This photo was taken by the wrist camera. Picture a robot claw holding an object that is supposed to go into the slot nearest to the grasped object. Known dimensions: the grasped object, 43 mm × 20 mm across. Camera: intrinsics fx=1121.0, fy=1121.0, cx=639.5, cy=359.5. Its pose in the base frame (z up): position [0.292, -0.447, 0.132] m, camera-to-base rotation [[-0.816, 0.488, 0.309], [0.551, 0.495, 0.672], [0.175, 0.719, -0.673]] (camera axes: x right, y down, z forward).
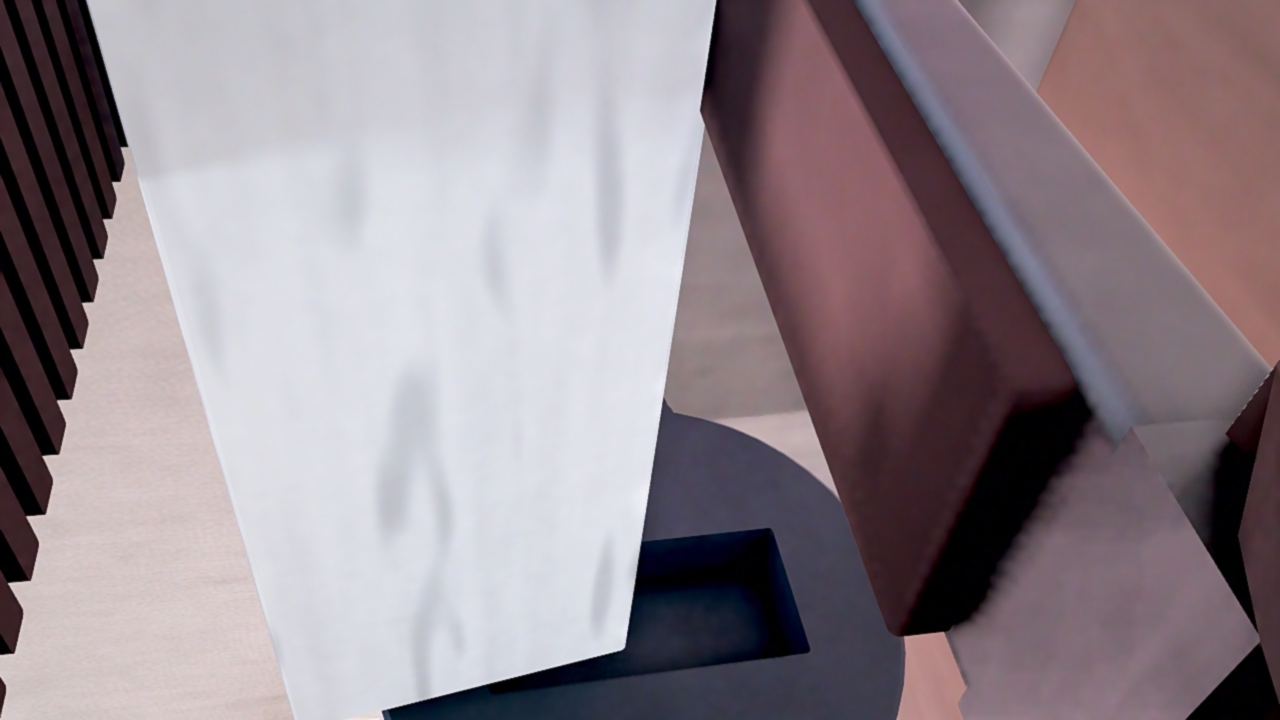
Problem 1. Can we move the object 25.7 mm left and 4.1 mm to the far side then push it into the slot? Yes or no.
No. That move goes the wrong way. Twist the object 8° clockwise, as seen from its tail end. Move the object 25.7 mm right and 4.1 mm to the far side. Then guide it straight in.

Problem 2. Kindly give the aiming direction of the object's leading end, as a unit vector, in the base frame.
[0.63, 0.78, 0.00]

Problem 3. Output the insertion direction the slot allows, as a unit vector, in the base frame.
[0.62, 0.78, 0.00]

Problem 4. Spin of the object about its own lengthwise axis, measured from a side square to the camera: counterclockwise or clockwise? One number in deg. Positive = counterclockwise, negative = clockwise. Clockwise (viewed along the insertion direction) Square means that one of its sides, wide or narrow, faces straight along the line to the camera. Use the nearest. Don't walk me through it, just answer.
9

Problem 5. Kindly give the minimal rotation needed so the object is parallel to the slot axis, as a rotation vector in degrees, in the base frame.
[0, 0, 1]
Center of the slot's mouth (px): [640, 605]
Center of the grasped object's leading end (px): [452, 624]
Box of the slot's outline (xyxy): [475, 527, 811, 694]
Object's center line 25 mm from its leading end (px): [445, 514]
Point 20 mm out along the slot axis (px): [653, 521]
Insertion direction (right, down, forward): [-0.08, 0.69, 0.72]
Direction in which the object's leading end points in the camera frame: [-0.09, 0.69, 0.72]
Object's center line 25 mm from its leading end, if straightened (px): [443, 515]
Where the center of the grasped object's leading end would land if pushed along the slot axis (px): [452, 627]
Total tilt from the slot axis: 1°
